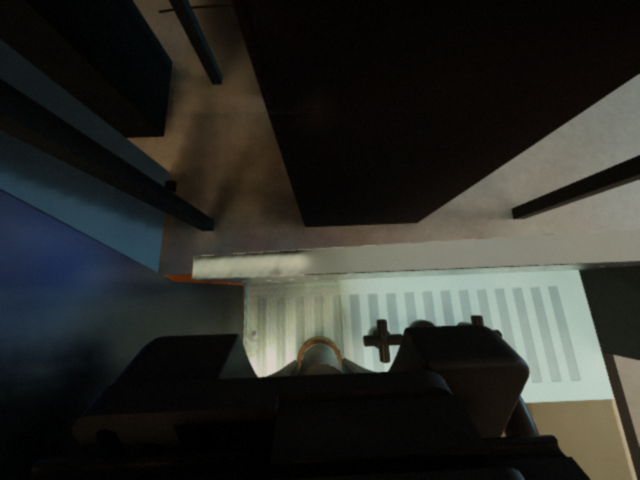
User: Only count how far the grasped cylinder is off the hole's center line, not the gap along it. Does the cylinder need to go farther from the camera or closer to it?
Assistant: Farther from the camera, by 2.5 mm.
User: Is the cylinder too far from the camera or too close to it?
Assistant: Too close to the camera, by 2.5 mm.
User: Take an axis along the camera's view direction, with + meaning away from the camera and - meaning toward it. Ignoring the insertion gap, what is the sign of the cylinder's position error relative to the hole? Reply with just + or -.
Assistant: -
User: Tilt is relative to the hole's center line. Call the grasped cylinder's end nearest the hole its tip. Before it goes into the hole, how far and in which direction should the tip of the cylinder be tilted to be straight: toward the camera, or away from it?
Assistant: 6° toward the camera
